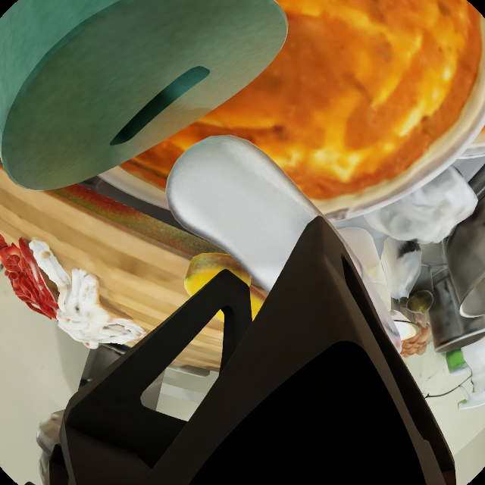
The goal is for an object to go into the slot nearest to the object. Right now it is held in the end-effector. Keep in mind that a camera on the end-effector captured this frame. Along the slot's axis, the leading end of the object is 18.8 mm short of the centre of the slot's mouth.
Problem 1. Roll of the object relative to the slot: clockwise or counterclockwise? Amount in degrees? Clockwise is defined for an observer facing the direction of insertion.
10° counterclockwise
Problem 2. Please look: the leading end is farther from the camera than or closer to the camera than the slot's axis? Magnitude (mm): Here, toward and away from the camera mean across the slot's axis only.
0.5 mm closer
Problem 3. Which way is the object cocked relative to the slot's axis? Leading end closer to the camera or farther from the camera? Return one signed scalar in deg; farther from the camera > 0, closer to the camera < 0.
-1
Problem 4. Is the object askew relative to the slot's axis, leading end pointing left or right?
Left
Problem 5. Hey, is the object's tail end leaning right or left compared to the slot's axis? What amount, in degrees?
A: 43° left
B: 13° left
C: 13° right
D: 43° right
C
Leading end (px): (182, 154)
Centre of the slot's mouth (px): (154, 108)
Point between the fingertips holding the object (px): (275, 257)
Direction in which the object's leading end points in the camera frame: [-0.65, -0.68, -0.33]
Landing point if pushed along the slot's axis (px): (155, 107)
